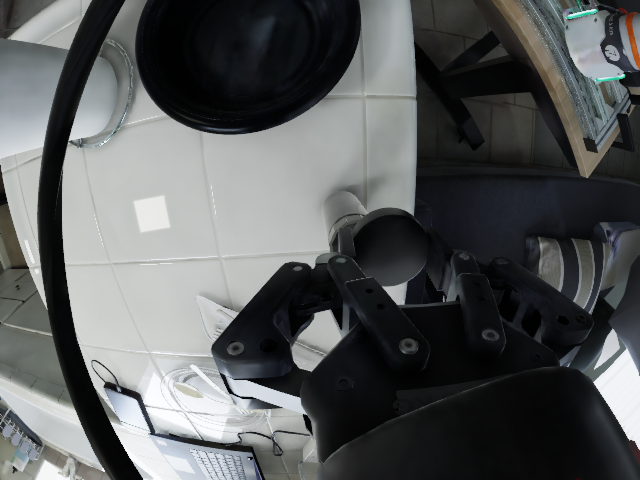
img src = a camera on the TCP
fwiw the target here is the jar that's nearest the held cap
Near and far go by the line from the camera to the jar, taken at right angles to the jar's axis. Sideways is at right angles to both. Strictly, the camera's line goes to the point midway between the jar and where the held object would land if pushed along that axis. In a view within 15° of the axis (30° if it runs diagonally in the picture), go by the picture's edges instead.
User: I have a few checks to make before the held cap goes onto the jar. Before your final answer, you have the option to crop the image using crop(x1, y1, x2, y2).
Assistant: crop(260, 120, 420, 280)
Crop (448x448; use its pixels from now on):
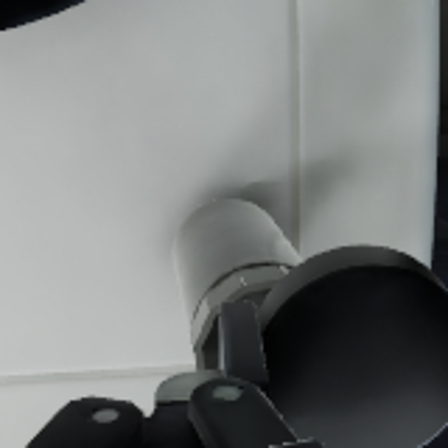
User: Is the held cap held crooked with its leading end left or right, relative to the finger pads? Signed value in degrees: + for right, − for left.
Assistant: 0
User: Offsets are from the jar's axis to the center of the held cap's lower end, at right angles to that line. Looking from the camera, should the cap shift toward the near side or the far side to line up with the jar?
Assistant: Far side
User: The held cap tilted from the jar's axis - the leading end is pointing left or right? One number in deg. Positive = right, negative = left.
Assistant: +7
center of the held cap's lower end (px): (356, 345)
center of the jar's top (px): (273, 354)
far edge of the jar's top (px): (307, 413)
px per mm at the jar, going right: 4.0
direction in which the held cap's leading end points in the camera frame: [0.04, -0.44, 0.90]
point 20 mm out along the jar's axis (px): (288, 390)
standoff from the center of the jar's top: 29 mm
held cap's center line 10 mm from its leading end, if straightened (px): (369, 365)
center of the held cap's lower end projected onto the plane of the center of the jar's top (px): (323, 298)
